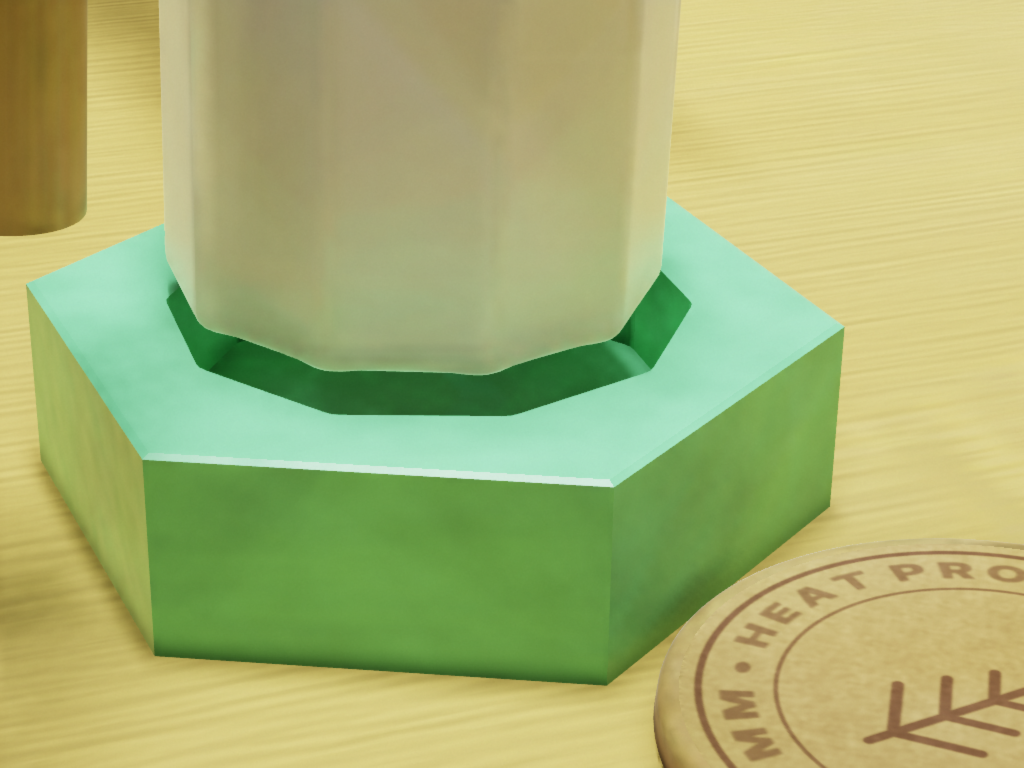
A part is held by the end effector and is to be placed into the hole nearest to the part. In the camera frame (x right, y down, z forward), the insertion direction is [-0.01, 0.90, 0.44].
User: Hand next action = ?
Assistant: Move the part 2.7 mm right and 5.8 mm closer to the camera. Then push it straight in.
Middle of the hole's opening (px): (429, 301)
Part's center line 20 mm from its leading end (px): (415, 169)
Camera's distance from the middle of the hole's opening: 40.3 cm
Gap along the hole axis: 1.6 mm
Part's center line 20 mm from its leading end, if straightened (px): (413, 169)
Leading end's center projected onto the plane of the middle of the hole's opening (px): (413, 287)
